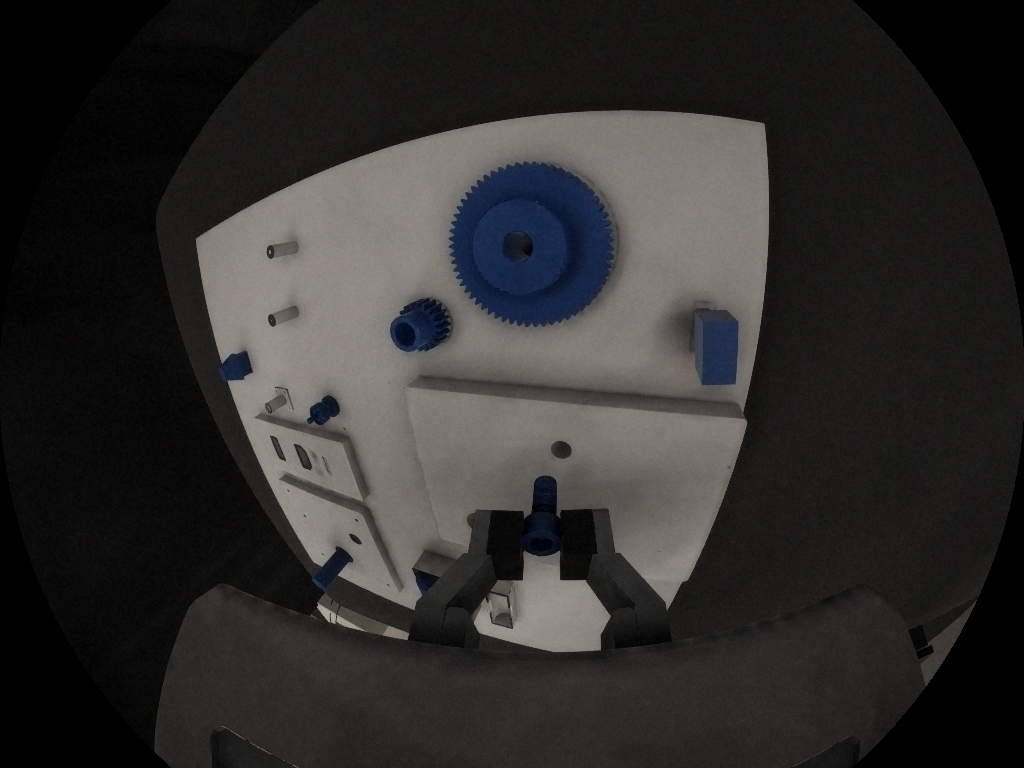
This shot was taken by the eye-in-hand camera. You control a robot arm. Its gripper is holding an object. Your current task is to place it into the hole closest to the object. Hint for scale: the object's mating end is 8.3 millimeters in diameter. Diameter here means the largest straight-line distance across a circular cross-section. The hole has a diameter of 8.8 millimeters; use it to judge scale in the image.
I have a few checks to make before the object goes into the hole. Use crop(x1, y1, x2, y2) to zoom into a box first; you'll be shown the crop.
crop(450, 380, 630, 560)
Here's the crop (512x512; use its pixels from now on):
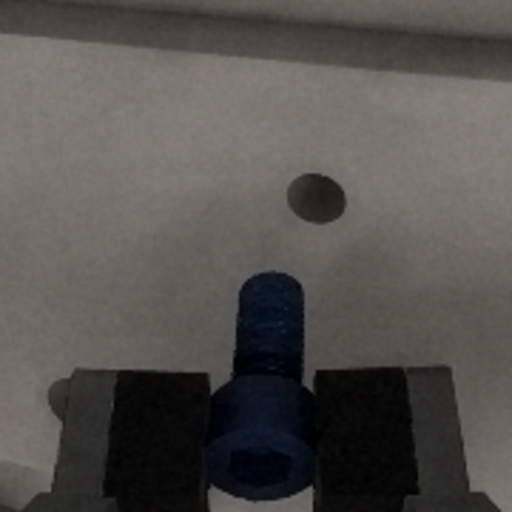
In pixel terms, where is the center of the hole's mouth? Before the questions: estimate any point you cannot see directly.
x=316, y=199
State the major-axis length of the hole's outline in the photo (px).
59 px
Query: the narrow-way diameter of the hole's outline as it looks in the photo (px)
47 px
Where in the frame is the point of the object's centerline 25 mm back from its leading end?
x=261, y=441
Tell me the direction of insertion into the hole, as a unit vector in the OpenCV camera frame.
[0.32, -0.41, 0.86]
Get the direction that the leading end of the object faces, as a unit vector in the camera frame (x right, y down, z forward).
[0.12, -0.42, 0.90]
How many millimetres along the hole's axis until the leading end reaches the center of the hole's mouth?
26 mm
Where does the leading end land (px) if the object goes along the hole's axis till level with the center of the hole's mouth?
x=314, y=182
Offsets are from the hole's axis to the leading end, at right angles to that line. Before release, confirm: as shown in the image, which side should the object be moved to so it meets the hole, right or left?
Right
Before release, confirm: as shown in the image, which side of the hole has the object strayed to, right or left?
Left
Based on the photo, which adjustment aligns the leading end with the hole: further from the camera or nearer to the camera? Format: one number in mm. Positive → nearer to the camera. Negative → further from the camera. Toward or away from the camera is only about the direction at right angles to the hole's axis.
-3
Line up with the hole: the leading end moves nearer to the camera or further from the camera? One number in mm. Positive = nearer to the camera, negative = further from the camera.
-3
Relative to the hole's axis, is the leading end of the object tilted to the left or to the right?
left
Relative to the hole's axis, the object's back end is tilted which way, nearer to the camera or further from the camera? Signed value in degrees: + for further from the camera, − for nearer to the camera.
-3
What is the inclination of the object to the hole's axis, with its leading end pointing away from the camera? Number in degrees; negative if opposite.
+3
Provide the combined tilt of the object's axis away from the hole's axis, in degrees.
12 degrees
